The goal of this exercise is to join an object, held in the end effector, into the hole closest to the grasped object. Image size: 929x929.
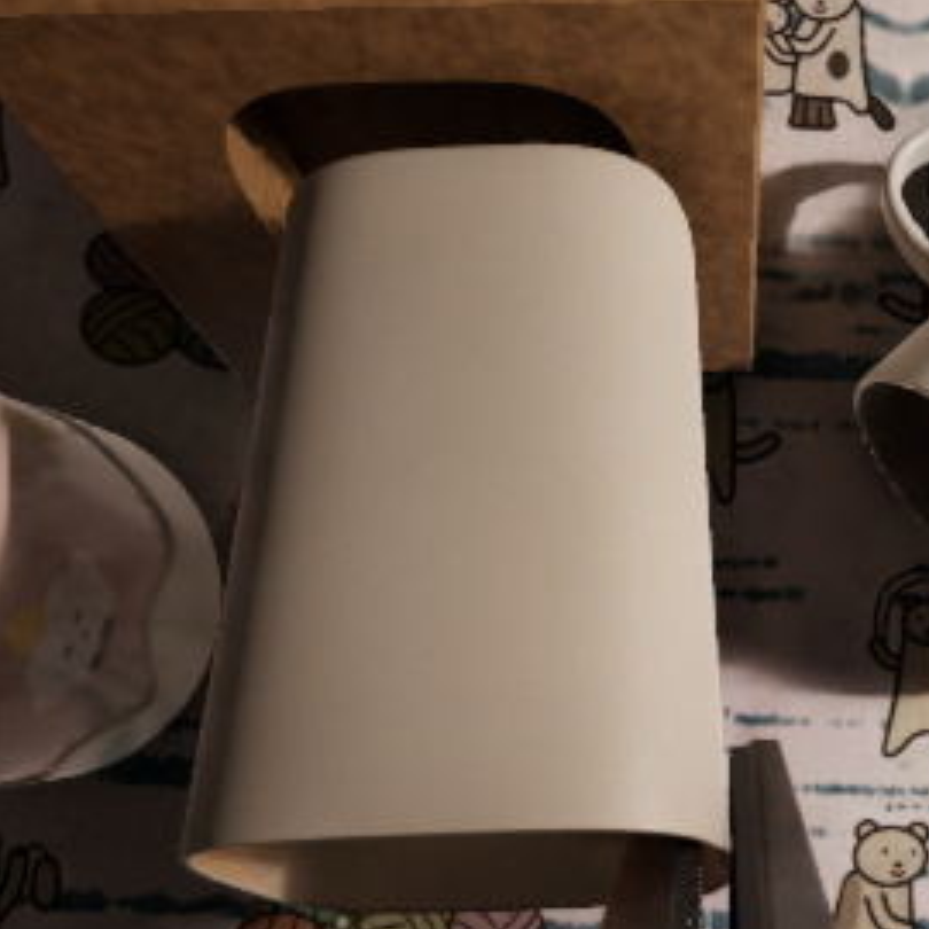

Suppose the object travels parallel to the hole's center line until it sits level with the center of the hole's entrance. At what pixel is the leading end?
(510, 229)
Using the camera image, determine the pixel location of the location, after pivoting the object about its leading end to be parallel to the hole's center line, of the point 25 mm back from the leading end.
(501, 409)
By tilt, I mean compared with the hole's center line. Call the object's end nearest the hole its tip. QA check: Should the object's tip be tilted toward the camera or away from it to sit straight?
The tip should be tilted 5.5° toward the camera.
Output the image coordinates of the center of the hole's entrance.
(457, 226)
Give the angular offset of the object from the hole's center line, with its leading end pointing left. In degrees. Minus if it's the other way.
0.4
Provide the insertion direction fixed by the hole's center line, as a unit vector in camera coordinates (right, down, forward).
[-0.01, -0.96, 0.29]
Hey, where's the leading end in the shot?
(508, 281)
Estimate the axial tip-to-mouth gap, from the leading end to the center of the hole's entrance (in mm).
10.9
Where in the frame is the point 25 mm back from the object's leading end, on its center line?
(503, 402)
